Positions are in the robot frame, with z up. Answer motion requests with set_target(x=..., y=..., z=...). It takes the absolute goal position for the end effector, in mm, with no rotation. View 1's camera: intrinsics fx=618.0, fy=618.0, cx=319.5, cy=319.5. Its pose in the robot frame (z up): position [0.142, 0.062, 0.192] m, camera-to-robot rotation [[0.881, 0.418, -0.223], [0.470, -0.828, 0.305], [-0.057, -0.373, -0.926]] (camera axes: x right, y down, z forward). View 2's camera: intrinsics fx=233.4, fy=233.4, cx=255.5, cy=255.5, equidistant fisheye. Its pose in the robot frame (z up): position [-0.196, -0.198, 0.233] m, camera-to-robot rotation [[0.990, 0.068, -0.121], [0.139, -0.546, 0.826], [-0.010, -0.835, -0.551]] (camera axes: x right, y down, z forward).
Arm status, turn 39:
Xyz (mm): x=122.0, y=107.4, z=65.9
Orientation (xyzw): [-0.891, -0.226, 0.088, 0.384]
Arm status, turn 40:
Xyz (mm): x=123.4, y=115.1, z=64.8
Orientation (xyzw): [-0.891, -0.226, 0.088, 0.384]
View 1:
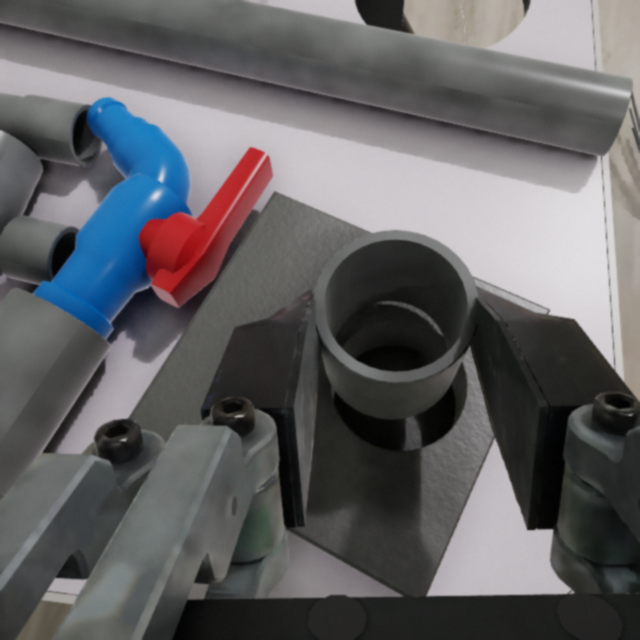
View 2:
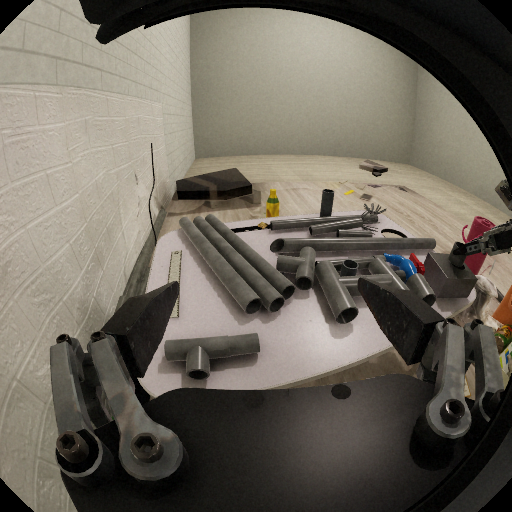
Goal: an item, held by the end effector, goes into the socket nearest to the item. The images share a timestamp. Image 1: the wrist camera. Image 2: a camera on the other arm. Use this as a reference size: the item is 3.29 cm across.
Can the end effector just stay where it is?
set_target(x=123.4, y=115.1, z=64.8)
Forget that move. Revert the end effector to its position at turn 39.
set_target(x=122.0, y=107.4, z=65.9)
